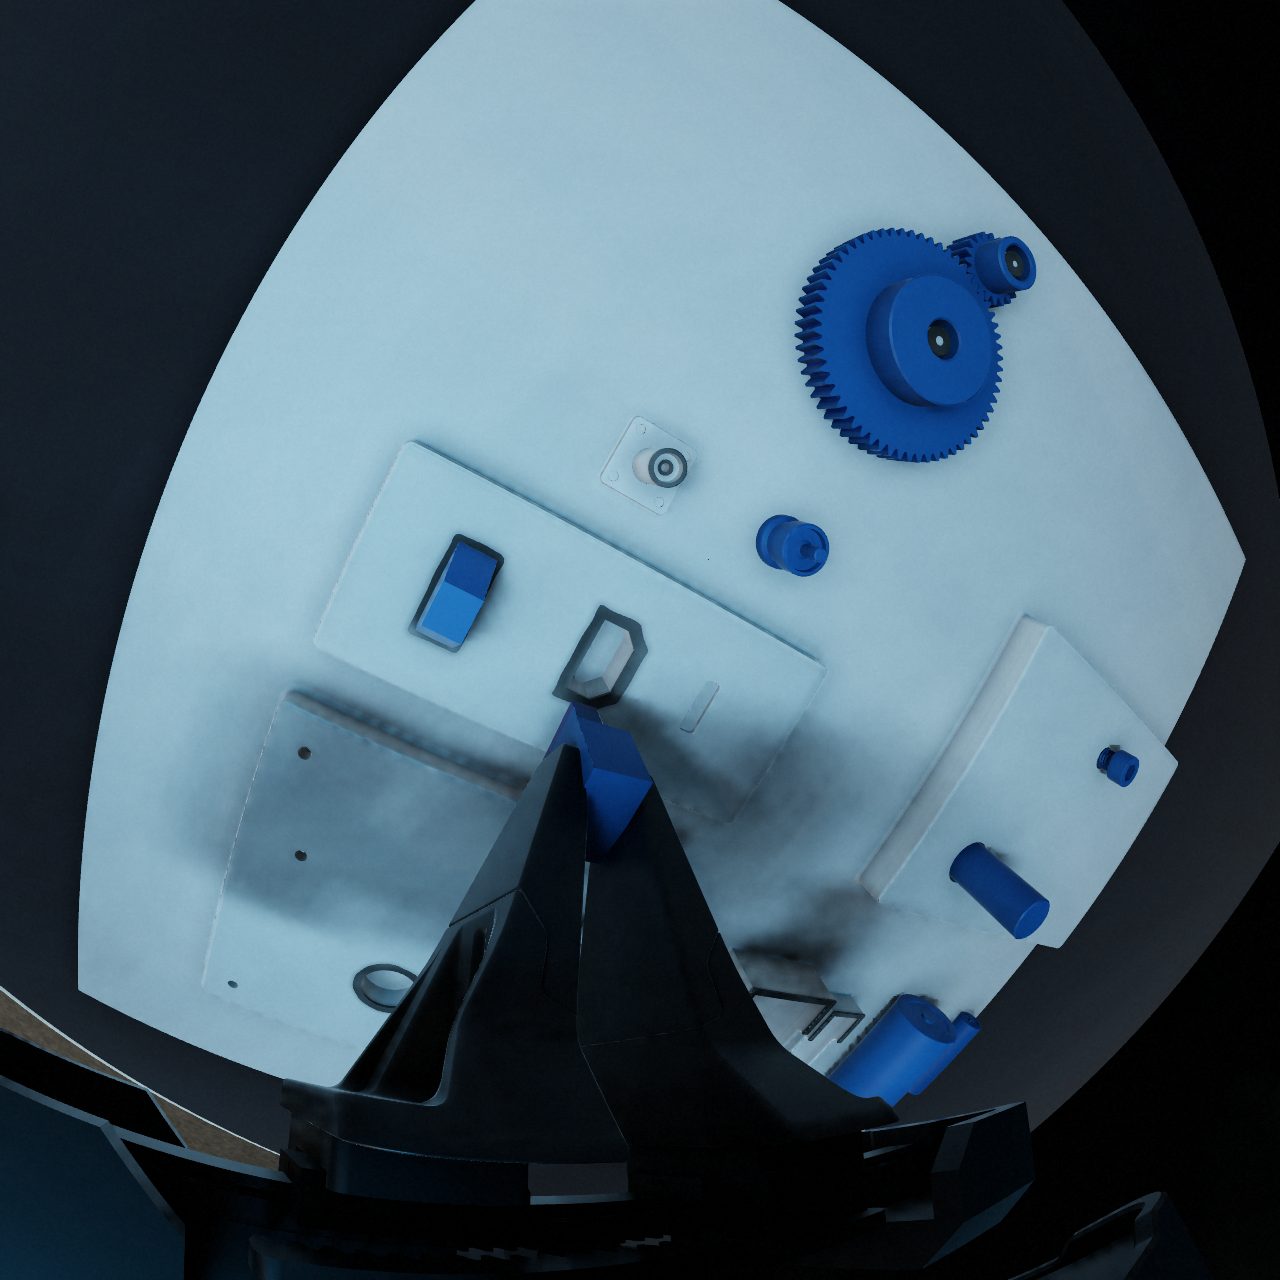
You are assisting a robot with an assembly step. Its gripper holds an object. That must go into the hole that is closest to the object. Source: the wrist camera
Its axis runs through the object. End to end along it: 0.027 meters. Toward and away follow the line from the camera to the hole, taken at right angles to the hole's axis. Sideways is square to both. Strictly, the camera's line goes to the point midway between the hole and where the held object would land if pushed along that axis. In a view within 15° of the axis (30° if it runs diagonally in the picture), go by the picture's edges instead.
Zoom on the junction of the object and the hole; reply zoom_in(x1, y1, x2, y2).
zoom_in(380, 500, 690, 810)
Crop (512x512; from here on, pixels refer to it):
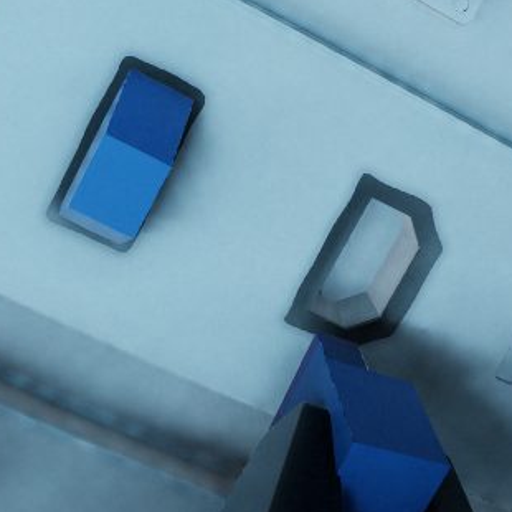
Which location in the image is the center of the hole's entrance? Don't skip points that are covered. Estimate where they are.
[370, 270]
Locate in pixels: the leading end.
[317, 391]
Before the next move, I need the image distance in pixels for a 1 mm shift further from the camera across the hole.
6.7
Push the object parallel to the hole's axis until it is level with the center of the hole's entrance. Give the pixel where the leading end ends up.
[303, 349]
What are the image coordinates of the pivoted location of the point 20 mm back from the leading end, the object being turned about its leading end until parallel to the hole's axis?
[343, 466]
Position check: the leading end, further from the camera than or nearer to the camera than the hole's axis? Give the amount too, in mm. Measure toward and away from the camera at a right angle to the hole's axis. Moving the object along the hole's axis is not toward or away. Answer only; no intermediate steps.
further, 6.9 mm
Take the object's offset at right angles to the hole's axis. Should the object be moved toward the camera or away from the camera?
toward the camera
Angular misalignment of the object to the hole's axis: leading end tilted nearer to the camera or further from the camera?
nearer
